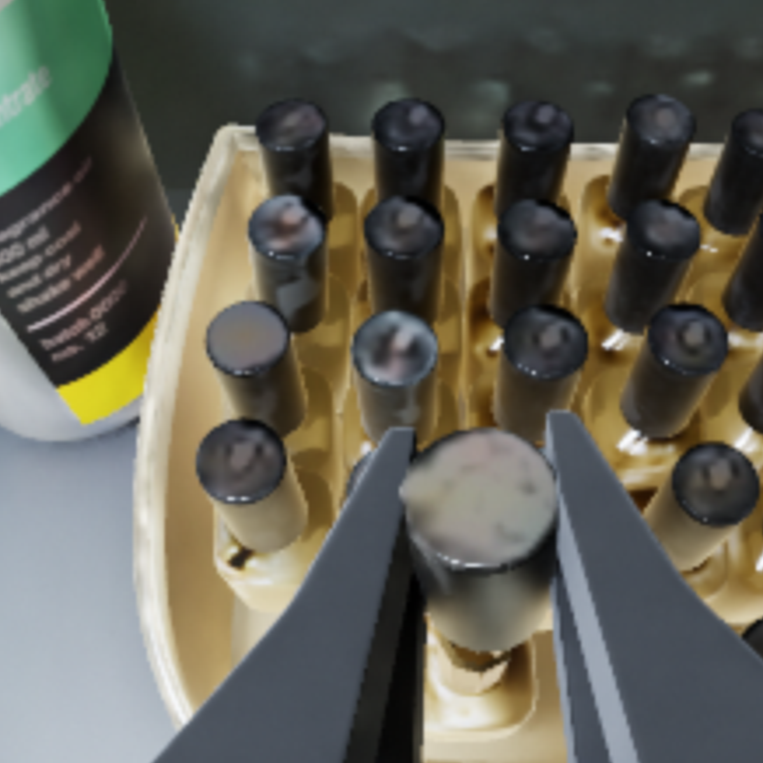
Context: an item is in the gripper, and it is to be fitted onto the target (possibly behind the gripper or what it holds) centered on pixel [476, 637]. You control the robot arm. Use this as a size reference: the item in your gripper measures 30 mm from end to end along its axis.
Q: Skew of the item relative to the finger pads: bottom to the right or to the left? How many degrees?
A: 0°

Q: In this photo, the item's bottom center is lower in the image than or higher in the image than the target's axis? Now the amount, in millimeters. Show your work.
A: Bottom at (487, 594), target at (476, 637)
Gap along the axis ≈ 29.4 mm
Pushed straight on, it lands at (476, 636)
Its miss has a component of 0.4 px toward the top of the picture
Scale that way ≈ 6.19 px/mm
Offset = 0.4 / 6.19 = 0.1 mm
Final answer: 0.1 mm higher

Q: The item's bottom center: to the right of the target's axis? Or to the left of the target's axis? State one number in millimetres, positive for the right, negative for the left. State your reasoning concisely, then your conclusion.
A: Bottom at (487, 594), target at (476, 637)
Gap along the axis ≈ 29.4 mm
Pushed straight on, it lands at (476, 636)
Its miss has a component of 0.0 px to the left
Scale that way ≈ 6.46 px/mm
Offset = 0.0 / 6.46 = 0.0 mm
Final answer: 0.0

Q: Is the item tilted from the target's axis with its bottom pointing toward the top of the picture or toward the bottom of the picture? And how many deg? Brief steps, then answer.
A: Bottom at (487, 594)
20 mm back along its center line: (483, 533)
If it were straight, that would be at (498, 549)
The difference has a component of 16.4 px toward the top of the picture
At about 9.11 px/mm, that's 16.4 / 9.11 = 1.8 mm
Its top leans asin(1.8 / 20) = 5° that way, so its bottom points toward the bottom of the picture
Final answer: 5° down

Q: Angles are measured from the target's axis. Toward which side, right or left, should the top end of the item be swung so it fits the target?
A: right

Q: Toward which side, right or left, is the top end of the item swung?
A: left

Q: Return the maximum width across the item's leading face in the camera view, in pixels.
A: 127

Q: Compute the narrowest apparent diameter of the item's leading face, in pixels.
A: 118

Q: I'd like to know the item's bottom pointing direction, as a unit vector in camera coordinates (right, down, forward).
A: [0.00, 0.62, 0.78]

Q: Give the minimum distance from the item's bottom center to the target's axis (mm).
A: 0.1
